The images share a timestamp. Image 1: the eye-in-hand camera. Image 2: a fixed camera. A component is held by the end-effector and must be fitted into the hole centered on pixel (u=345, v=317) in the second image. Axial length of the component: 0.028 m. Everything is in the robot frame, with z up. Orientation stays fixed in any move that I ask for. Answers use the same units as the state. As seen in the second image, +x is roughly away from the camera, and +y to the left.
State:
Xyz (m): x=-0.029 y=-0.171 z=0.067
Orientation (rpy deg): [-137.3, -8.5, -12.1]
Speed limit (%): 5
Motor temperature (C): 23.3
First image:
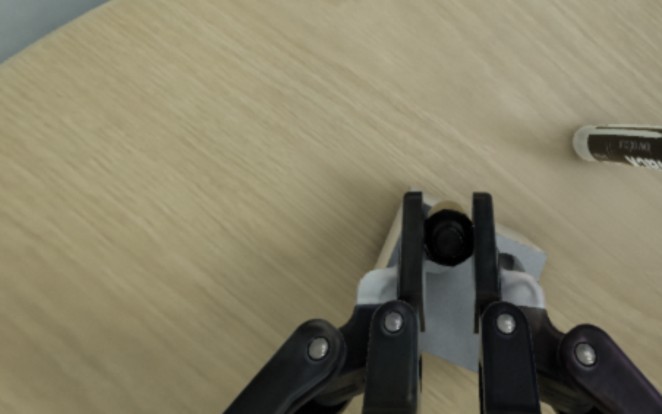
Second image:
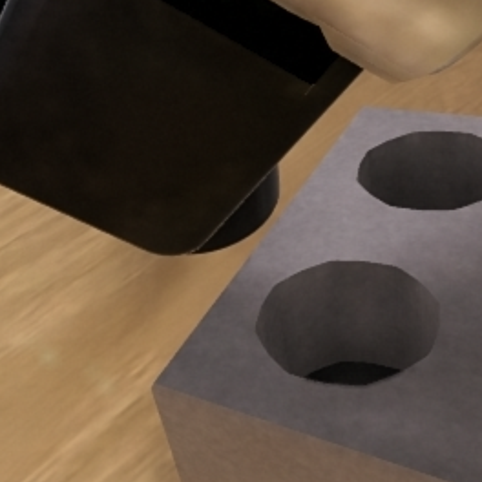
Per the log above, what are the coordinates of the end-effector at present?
x=-0.029 y=-0.171 z=0.067
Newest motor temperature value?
23.3 C
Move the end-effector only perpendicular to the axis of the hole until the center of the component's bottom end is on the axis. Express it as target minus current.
x=-0.006 y=-0.012 z=0.000
